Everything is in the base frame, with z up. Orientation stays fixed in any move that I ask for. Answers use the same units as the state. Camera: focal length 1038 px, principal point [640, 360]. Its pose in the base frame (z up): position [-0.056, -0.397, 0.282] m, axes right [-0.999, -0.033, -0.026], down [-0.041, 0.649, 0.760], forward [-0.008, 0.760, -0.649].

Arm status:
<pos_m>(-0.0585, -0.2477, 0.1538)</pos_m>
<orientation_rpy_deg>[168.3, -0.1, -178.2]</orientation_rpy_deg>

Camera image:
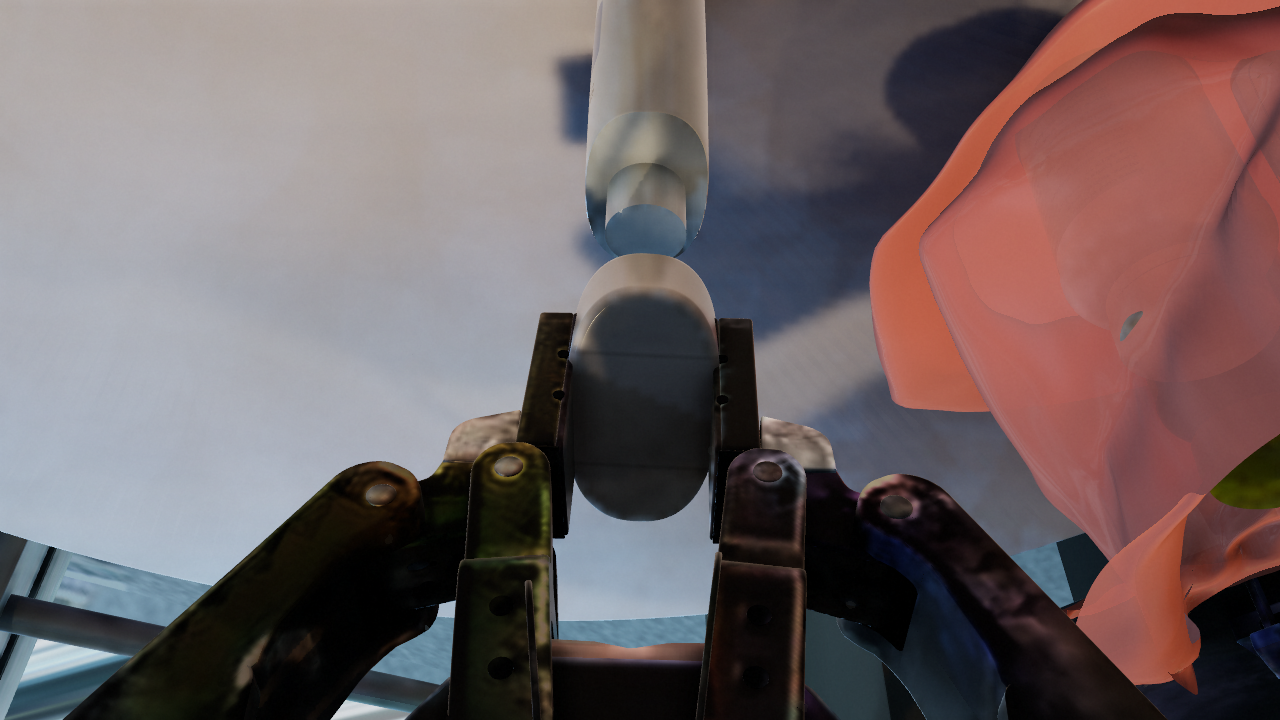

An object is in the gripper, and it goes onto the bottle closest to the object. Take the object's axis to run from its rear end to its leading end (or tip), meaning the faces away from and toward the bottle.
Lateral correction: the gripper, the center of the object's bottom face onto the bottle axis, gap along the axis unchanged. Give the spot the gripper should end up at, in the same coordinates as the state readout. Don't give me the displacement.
(-0.0581, -0.2442, 0.1538)
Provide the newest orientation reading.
[168.3, -0.1, -178.2]
